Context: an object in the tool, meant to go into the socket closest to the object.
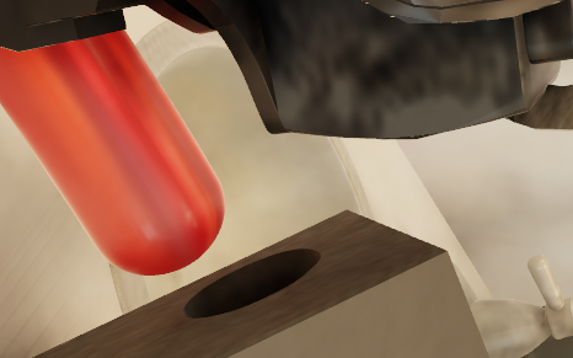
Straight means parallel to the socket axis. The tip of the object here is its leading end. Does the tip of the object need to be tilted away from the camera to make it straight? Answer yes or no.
yes
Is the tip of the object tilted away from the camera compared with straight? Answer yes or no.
no
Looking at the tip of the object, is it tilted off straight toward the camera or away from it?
Toward
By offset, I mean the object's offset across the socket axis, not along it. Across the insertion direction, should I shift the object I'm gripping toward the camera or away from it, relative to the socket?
I should shift it toward the camera.
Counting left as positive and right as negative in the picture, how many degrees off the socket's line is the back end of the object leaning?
10°
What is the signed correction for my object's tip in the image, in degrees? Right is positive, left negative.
-10°
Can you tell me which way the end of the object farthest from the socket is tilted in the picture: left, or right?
Left
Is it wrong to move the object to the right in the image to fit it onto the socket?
No
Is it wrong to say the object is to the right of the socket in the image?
Yes
